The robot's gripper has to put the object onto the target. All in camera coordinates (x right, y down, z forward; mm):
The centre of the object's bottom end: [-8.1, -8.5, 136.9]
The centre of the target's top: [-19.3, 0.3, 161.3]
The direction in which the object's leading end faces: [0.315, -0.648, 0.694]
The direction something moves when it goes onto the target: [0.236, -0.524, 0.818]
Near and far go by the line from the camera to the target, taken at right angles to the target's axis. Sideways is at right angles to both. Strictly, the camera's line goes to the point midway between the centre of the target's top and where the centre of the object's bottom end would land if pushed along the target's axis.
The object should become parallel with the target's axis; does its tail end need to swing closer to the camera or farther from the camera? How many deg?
closer, 11°
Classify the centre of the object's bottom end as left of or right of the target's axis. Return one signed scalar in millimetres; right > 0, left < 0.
2.6
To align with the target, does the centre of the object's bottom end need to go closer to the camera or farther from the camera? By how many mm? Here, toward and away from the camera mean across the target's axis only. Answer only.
farther, 25.1 mm
